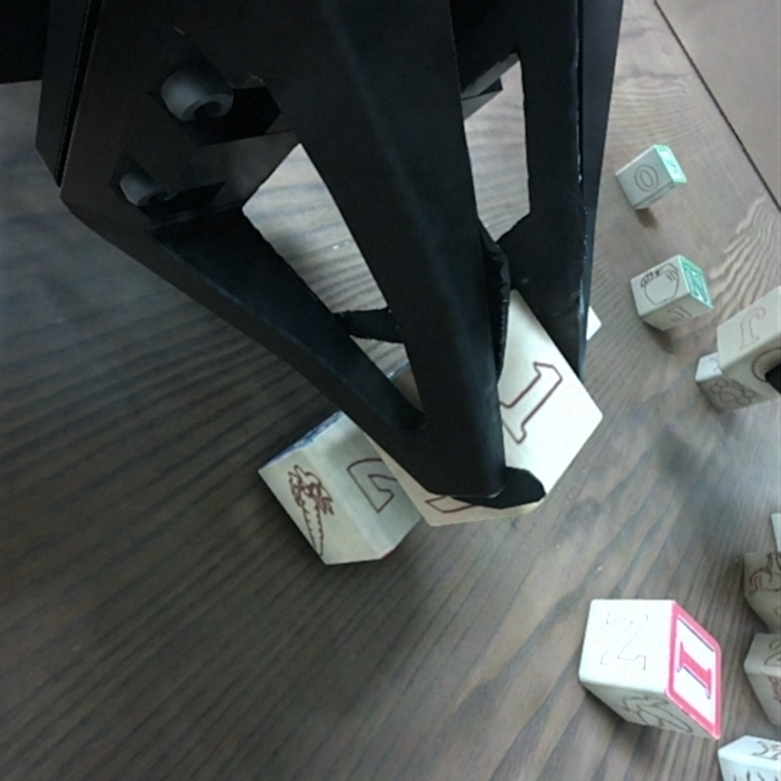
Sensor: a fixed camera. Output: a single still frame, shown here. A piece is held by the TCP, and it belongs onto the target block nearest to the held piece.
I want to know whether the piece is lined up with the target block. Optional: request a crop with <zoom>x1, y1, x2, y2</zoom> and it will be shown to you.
<zoom>230, 270, 620, 660</zoom>
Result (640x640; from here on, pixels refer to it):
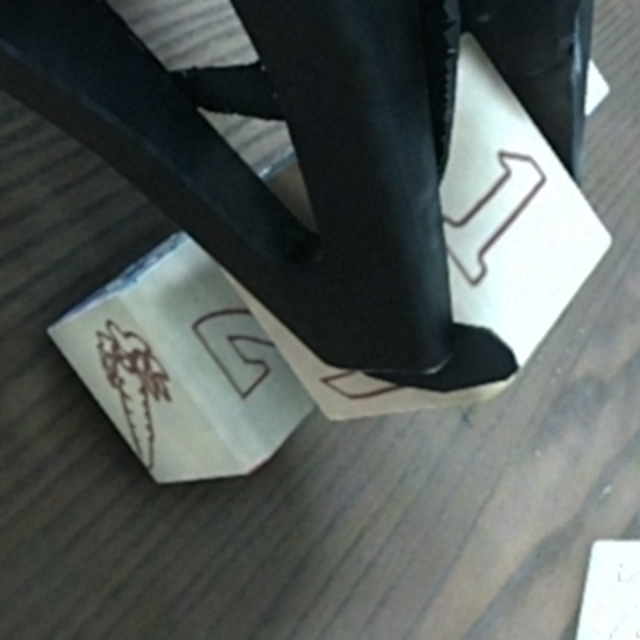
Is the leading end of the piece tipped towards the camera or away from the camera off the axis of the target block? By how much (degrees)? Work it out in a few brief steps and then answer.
If it were straight, the piece would be seen about 43° from end-on
It's seen about 38° from end-on
Its rear end leans 43 - 38 = 5° towards the camera, so its leading end points away from the camera
Answer: 5° away
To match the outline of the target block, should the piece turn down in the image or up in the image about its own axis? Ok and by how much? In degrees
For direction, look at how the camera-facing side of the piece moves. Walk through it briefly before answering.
Across its leading end, its midline runs from (261, 171) to (388, 351)
Matched to the target block, that would run from (261, 171) to (388, 350)
So it's rolled about 0°
Answer: 0°
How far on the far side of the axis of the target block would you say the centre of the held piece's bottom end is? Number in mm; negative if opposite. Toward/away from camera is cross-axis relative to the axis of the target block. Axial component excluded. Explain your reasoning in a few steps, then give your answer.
Leading end at (325, 261), target block at (259, 316)
Gap along the axis ≈ 11.2 mm
Pushed straight on, it lands at (277, 282)
Its miss has a component of 29.9 px away from the camera
Scale that way ≈ 5.48 px/mm
Offset = 29.9 / 5.48 = 5.5 mm
Answer: +5.5
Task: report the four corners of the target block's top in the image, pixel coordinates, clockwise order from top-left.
(125, 283), (258, 182), (370, 343), (260, 471)
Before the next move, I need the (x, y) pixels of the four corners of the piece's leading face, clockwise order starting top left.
(184, 227), (327, 124), (443, 290), (323, 422)
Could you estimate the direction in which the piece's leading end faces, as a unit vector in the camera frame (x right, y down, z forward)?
[-0.51, 0.31, 0.81]
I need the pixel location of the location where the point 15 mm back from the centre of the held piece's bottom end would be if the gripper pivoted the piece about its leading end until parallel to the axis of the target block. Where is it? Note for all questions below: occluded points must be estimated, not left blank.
(402, 229)
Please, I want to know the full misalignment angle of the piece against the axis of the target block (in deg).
4
